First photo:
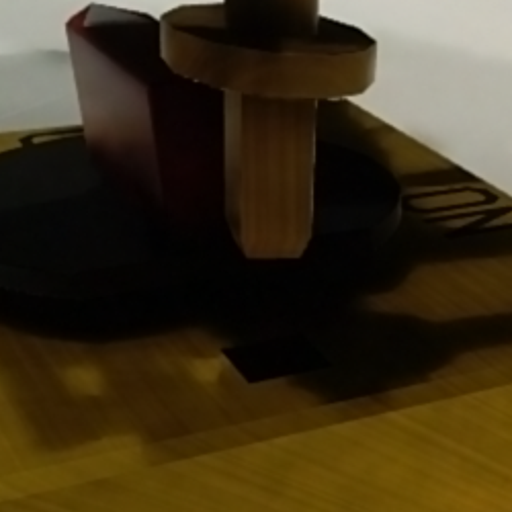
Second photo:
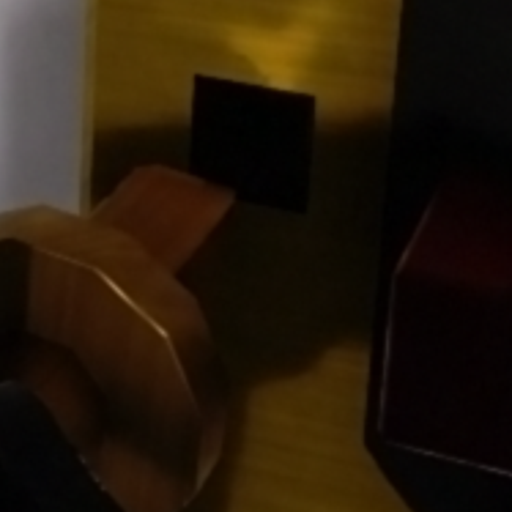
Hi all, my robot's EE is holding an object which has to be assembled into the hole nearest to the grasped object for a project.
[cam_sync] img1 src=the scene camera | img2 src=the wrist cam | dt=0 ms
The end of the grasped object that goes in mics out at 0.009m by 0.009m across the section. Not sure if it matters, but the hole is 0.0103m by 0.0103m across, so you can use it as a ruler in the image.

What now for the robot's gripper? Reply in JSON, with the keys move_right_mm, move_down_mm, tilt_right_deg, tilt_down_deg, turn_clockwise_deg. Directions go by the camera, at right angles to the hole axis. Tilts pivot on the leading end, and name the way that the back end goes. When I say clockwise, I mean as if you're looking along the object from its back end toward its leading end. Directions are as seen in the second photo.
{"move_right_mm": 0.2, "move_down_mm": -0.3, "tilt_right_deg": 3, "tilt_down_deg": -6, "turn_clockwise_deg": -6}
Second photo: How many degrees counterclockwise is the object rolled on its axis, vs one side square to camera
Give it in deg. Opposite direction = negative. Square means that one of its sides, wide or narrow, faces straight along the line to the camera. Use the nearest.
27
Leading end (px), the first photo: [267, 249]
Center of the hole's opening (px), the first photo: [276, 357]
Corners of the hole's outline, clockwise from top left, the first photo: [225, 350], [298, 336], [327, 365], [251, 381]
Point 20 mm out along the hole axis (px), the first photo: [261, 213]
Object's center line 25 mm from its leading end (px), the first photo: [270, 44]
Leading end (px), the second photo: [192, 211]
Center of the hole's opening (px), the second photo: [250, 143]
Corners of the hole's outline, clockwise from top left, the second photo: [199, 80], [309, 100], [301, 207], [194, 185]
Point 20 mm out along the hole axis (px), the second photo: [174, 231]
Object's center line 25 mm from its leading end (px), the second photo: [53, 380]
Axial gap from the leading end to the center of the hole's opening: 15 mm
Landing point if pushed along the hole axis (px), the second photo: [248, 146]
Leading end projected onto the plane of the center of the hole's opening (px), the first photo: [278, 358]
